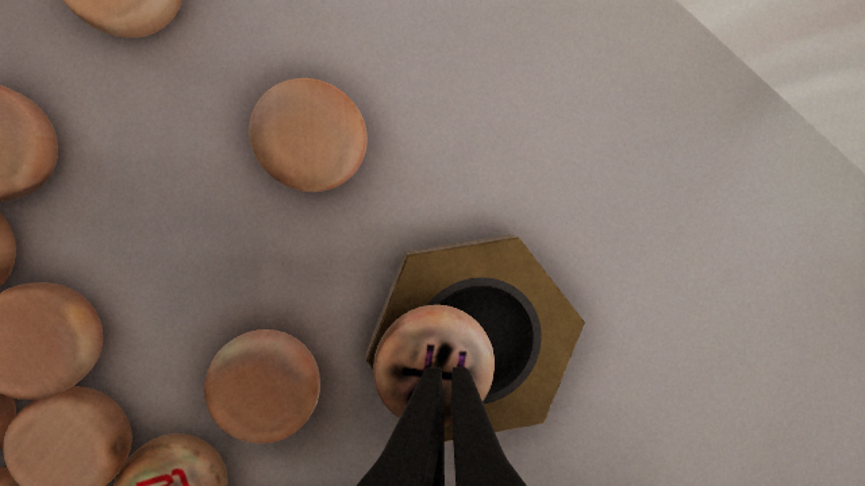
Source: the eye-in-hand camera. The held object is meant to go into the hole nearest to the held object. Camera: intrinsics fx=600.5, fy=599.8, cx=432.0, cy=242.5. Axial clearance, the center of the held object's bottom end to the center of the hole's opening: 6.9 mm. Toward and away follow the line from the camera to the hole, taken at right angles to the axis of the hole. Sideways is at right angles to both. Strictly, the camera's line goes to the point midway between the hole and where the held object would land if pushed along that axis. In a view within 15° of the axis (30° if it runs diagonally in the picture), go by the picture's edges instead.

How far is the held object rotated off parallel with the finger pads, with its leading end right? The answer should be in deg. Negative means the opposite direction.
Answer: -1
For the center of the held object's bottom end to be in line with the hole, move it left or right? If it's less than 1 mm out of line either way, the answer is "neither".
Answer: Right
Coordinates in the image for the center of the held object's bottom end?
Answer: (434, 357)
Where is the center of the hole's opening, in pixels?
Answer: (477, 341)
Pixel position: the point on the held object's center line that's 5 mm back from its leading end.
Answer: (433, 365)
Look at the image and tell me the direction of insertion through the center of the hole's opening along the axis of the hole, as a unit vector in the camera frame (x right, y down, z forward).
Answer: [-0.11, -0.09, 0.99]
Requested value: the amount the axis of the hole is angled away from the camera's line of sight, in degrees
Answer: 18°
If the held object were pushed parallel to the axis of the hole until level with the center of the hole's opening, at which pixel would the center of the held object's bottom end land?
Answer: (431, 350)
